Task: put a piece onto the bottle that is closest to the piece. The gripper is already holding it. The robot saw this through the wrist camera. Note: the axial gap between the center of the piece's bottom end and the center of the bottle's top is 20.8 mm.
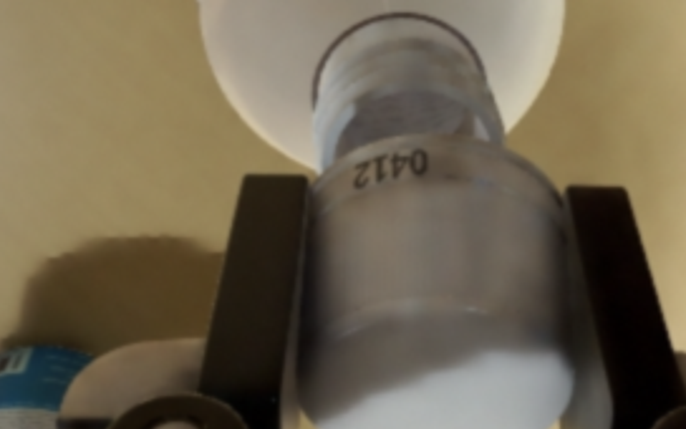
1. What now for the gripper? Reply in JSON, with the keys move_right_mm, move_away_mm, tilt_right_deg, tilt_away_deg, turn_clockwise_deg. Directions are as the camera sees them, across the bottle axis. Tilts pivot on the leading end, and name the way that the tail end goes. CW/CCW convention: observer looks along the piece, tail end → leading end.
{"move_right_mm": -0.7, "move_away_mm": 1.9, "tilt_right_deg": 8, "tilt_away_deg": -13, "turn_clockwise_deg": 0}
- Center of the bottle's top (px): (413, 163)
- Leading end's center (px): (432, 233)
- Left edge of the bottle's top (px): (322, 180)
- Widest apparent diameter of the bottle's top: 183 px
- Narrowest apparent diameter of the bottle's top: 159 px
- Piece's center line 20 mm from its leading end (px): (434, 370)
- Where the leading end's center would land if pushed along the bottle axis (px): (416, 150)
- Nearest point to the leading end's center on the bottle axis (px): (429, 247)
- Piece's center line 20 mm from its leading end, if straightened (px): (453, 337)
